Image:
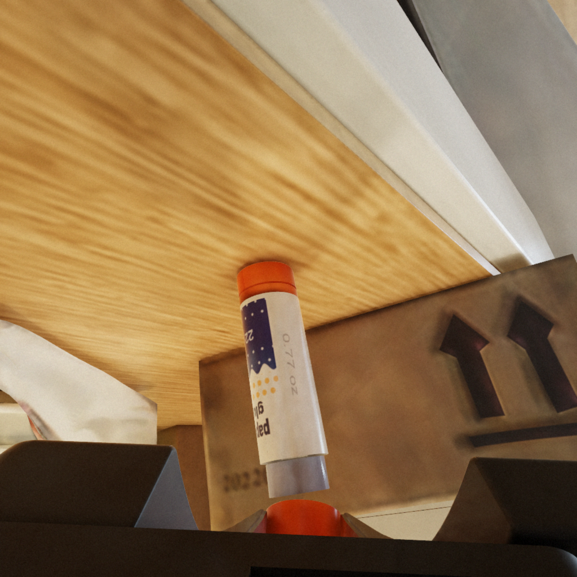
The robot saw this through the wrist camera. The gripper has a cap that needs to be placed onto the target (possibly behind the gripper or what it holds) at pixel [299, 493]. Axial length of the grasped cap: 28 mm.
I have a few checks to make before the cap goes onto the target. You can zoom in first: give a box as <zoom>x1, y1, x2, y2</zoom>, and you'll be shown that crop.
<zoom>240, 457, 360, 577</zoom>
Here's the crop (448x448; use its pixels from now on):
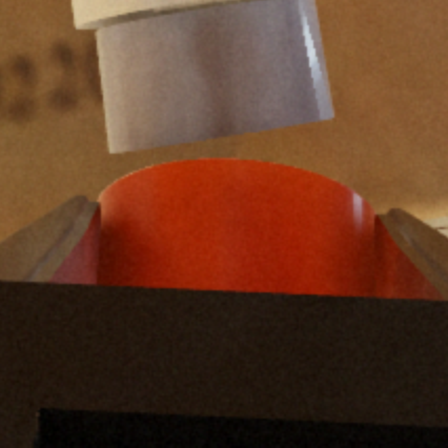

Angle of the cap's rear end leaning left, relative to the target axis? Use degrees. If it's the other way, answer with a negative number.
10.6

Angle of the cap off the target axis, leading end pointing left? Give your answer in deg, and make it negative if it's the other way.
-10.6

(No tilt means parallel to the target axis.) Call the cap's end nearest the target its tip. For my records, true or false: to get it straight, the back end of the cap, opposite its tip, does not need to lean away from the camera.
False

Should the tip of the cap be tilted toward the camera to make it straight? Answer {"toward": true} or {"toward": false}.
{"toward": true}

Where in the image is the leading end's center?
(236, 219)

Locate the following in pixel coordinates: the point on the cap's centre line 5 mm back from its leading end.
(234, 277)

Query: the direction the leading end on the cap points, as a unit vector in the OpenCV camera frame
[0.06, -0.65, 0.76]

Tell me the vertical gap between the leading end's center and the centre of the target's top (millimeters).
7

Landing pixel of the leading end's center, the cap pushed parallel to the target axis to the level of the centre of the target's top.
(224, 135)

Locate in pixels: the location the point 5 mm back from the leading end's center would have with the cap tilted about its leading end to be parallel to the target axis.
(245, 280)

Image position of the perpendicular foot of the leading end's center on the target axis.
(234, 220)
